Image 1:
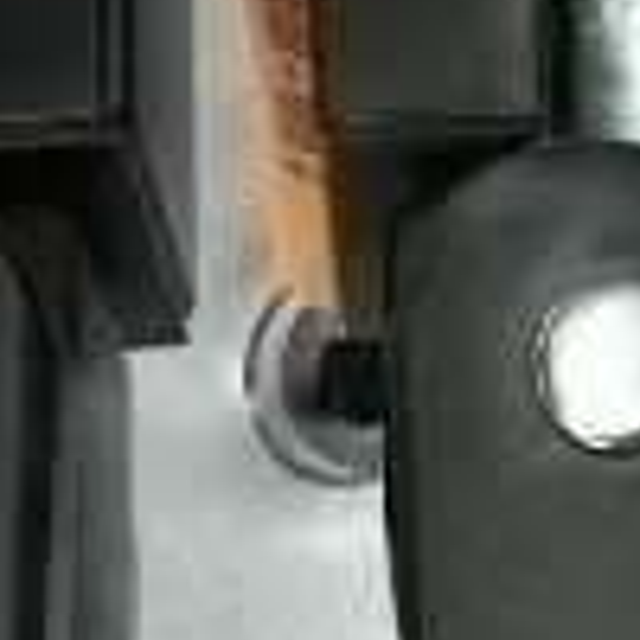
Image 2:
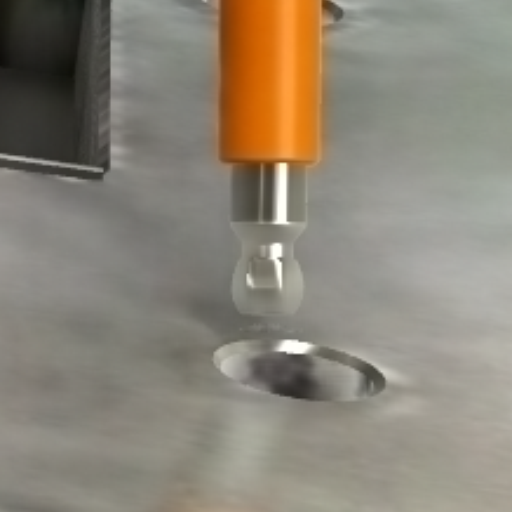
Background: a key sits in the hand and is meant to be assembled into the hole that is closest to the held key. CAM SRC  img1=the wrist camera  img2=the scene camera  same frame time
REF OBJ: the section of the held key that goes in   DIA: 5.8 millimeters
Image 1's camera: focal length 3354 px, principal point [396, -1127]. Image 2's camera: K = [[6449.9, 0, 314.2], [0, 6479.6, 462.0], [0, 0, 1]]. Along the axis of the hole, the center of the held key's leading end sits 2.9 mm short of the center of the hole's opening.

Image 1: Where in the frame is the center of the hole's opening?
[340, 376]
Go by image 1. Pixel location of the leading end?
[345, 305]
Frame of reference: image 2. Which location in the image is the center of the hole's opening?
[299, 370]
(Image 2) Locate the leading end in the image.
[267, 314]
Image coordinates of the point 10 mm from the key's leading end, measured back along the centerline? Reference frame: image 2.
[268, 181]
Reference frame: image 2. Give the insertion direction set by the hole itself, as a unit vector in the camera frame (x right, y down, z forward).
[-0.15, 0.93, 0.33]
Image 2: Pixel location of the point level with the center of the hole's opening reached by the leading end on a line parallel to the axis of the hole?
[261, 351]
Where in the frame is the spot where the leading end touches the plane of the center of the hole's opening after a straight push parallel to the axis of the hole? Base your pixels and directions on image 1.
[356, 305]
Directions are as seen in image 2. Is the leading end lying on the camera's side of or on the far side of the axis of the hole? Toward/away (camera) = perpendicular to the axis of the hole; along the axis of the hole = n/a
Far side
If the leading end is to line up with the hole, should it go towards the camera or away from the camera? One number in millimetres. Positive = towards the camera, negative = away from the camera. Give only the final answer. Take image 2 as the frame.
3
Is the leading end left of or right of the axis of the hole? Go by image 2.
Left
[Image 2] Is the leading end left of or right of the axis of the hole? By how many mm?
3 mm left
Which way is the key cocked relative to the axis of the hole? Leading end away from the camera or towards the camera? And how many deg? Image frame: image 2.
19 degrees towards
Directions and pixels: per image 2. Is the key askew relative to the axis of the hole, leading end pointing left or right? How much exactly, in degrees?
9 degrees right
